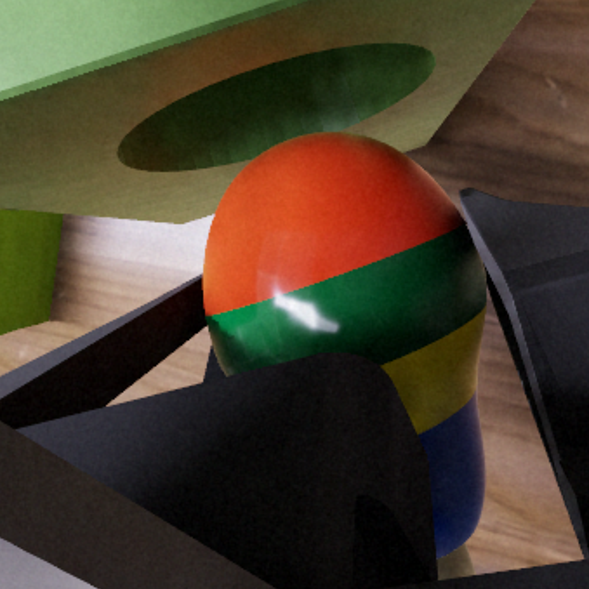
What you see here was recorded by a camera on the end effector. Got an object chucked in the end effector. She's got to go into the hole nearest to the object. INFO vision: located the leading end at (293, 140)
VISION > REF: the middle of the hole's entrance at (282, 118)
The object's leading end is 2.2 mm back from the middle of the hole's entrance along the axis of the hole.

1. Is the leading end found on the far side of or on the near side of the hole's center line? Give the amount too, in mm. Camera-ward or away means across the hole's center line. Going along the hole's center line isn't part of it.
far side, 13.0 mm
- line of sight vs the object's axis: 79°
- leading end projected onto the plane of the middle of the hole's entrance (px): (290, 131)
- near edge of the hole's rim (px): (264, 65)
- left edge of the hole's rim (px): (127, 167)
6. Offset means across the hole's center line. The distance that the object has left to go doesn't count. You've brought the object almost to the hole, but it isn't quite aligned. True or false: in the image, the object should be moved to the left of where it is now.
True
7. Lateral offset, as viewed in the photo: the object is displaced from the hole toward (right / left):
Right
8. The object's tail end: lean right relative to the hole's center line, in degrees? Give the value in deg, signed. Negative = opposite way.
1
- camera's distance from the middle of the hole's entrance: 11.1 cm
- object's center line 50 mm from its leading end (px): (367, 356)
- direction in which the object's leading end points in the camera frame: [-0.33, -0.95, 0.02]
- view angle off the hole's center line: 76°
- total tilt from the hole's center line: 1°
